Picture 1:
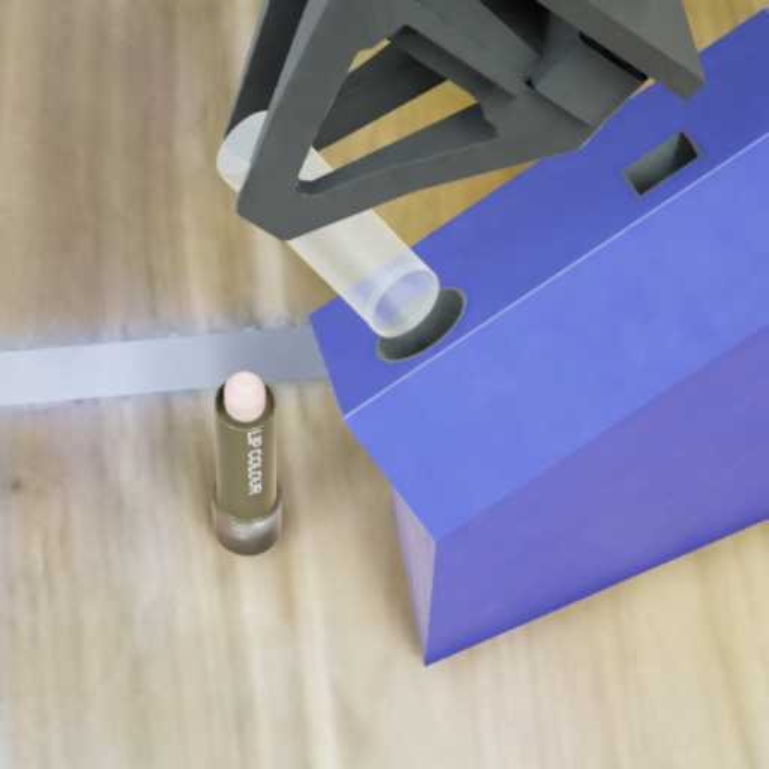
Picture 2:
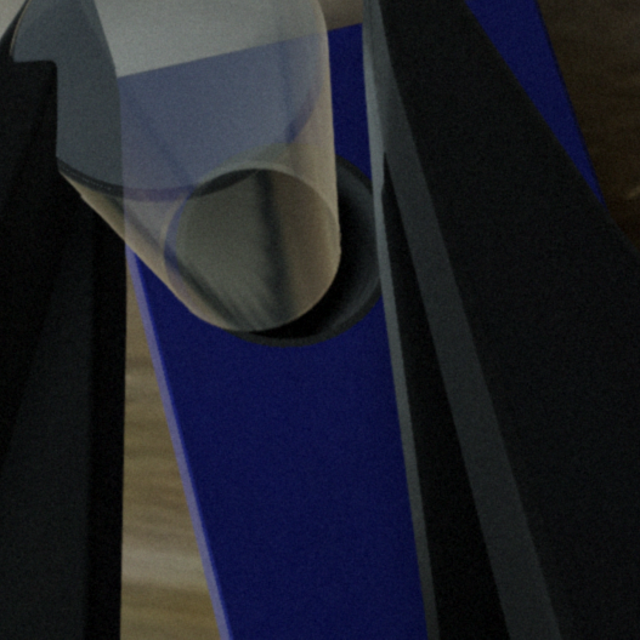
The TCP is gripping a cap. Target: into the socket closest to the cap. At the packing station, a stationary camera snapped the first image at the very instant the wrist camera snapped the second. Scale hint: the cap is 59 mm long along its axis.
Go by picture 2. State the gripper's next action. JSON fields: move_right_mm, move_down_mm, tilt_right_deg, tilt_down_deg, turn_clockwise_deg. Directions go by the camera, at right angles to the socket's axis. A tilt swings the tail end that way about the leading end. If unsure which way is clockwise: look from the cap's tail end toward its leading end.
{"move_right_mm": 5.4, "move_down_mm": -2.1, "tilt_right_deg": 10, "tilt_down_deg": 3, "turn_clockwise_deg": 0}
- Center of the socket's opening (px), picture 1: (420,324)
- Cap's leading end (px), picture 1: (405,303)
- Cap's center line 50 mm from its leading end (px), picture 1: (273,167)
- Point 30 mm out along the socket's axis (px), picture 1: (351,228)
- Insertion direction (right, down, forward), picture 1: [0.54, 0.72, 0.43]
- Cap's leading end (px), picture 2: (251,248)
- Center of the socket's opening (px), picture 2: (286,243)
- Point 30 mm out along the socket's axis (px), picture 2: (329,195)
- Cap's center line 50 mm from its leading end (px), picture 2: (196,97)
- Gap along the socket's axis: 9 mm
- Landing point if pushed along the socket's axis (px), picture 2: (243,259)
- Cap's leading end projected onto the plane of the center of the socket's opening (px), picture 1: (427,332)
